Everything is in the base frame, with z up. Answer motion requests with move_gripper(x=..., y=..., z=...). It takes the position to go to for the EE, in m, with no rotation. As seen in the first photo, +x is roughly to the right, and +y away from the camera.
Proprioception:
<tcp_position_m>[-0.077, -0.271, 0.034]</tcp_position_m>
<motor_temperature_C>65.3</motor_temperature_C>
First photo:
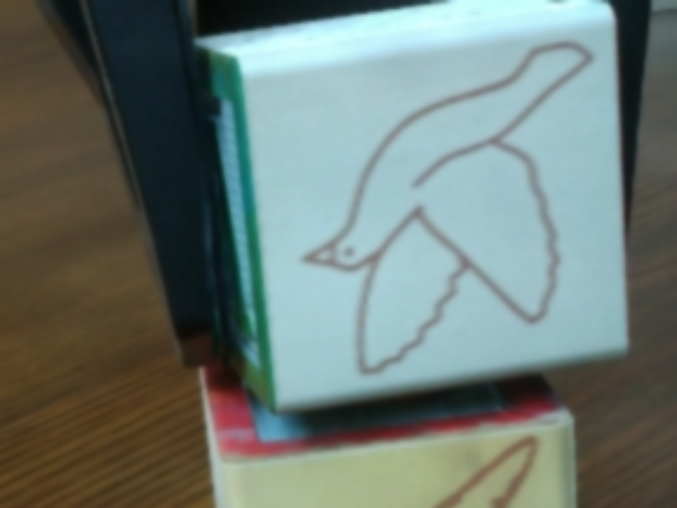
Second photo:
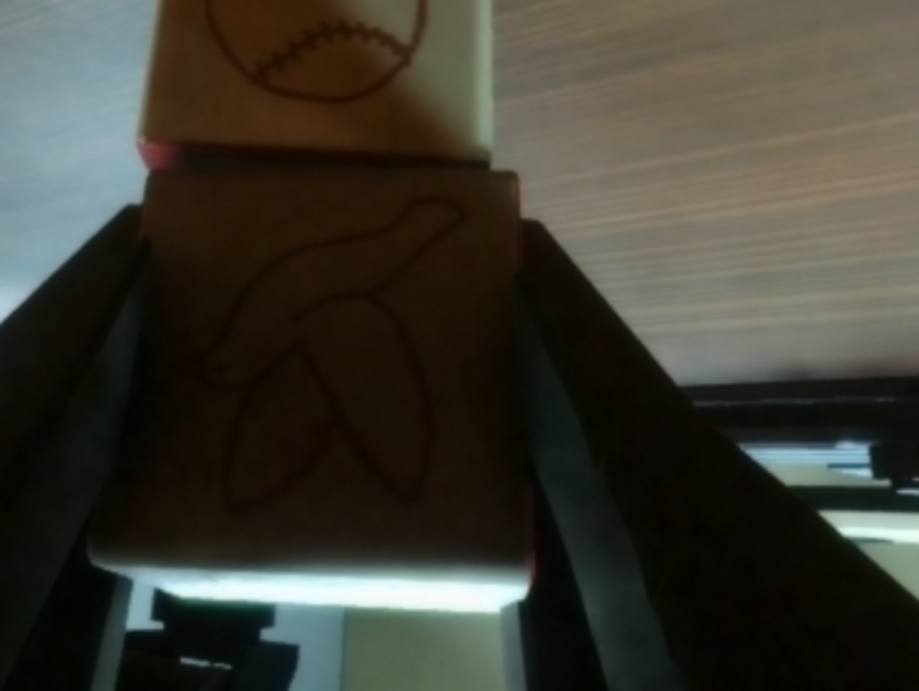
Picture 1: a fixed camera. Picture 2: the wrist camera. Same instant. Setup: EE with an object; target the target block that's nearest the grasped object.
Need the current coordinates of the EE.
[-0.077, -0.271, 0.034]

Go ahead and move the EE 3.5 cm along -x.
move_gripper(x=-0.112, y=-0.271, z=0.034)

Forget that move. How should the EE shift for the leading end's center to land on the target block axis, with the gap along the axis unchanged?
move_gripper(x=-0.080, y=-0.271, z=0.034)

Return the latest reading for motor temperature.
65.3 C
